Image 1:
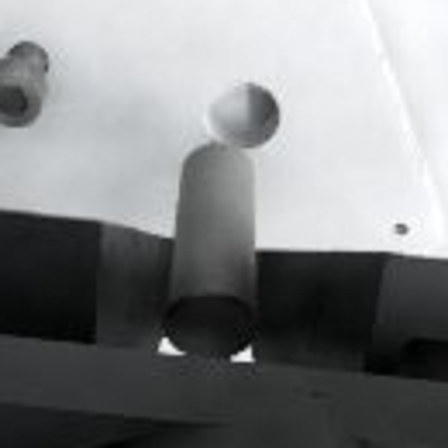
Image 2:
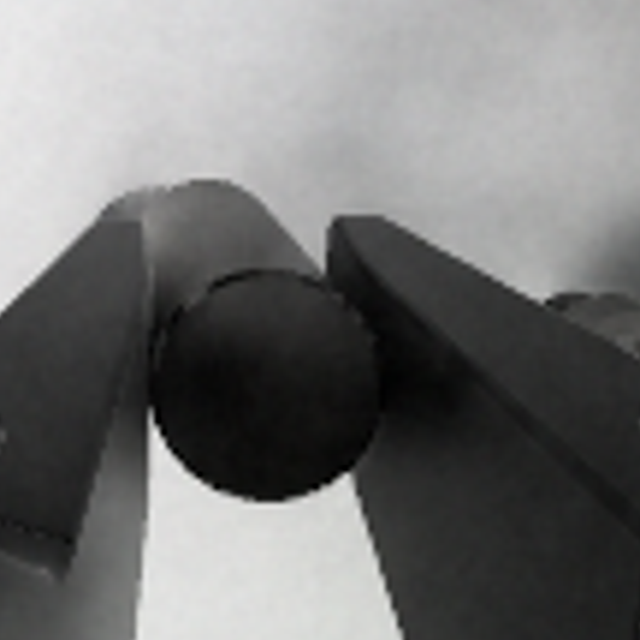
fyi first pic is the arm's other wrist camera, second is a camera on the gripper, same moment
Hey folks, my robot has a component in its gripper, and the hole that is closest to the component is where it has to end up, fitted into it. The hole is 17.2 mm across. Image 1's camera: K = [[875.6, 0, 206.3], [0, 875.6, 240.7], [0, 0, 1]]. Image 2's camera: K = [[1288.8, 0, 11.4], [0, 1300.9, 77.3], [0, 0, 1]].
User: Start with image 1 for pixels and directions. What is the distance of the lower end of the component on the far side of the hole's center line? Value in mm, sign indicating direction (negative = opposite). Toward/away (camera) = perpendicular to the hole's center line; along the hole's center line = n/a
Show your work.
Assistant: Leading end at [218, 173], hole at [241, 117]
Gap along the axis ≈ 18.5 mm
Pushed straight in, it lands at [219, 130]
Its miss has a component of 13.3 px further from the camera
Scale that way ≈ 3.83 px/mm
Offset = 13.3 / 3.83 = 3.5 mm
Final answer: 3.5
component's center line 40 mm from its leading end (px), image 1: [211, 294]
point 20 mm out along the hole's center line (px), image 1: [242, 163]
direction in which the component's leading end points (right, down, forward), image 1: [0.04, -0.60, 0.80]
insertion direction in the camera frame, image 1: [0.02, -0.60, 0.80]
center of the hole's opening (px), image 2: [156, 260]
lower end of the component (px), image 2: [206, 254]
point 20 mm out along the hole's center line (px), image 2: [162, 296]
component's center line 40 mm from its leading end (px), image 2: [250, 352]
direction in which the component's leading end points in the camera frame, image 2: [0.07, -0.05, 1.00]
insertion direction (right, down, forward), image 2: [0.08, -0.05, 1.00]
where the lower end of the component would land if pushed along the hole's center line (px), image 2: [195, 225]

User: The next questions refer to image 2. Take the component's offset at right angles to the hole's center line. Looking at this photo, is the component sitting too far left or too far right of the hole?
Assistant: It's sitting too far right.
